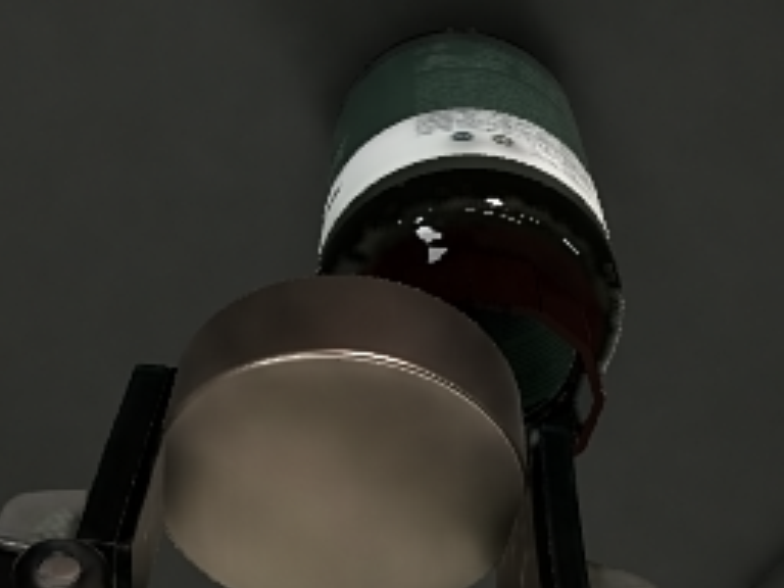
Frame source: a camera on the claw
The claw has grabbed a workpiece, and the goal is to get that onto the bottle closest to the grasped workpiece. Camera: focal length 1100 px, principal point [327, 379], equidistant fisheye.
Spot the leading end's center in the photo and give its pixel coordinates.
[344, 419]
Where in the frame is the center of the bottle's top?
[474, 406]
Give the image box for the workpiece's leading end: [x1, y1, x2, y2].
[171, 273, 521, 537]
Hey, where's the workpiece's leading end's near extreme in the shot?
[336, 273]
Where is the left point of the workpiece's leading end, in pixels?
[172, 417]
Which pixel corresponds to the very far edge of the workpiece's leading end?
[351, 537]
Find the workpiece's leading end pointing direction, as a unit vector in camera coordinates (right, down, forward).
[0.07, -0.64, 0.77]
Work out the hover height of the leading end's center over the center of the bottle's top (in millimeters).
26.3
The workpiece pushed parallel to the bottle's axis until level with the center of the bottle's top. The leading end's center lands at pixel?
[352, 320]
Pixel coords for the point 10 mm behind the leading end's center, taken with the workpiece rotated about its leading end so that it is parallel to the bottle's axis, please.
[341, 463]
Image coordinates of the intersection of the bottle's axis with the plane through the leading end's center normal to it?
[480, 508]
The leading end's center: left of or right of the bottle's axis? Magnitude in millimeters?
21.8 mm left
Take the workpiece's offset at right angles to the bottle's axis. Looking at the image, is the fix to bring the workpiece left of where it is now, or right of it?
The fix is to bring it right.
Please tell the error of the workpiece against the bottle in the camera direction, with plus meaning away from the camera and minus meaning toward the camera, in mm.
-19.5 mm
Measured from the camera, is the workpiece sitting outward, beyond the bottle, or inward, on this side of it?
Inward
